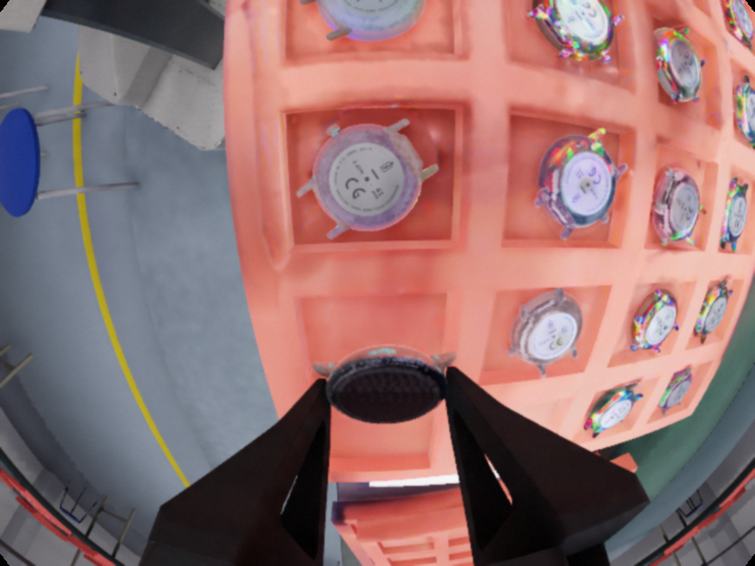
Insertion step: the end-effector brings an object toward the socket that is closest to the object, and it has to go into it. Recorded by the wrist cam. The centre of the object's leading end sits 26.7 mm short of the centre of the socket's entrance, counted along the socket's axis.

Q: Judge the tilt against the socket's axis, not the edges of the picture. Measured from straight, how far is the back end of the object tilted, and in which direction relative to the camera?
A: 13.6°, away from the camera

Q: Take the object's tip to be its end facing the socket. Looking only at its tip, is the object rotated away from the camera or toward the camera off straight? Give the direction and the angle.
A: Toward the camera, 13.6°

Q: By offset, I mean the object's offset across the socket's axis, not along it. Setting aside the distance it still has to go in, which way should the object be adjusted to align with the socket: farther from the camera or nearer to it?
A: Farther
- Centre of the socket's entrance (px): (374, 348)
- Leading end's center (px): (386, 374)
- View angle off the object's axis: 53.6 degrees
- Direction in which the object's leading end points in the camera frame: [-0.01, -0.60, 0.80]
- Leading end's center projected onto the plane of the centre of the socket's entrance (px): (384, 335)
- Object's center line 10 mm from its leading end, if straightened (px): (386, 392)
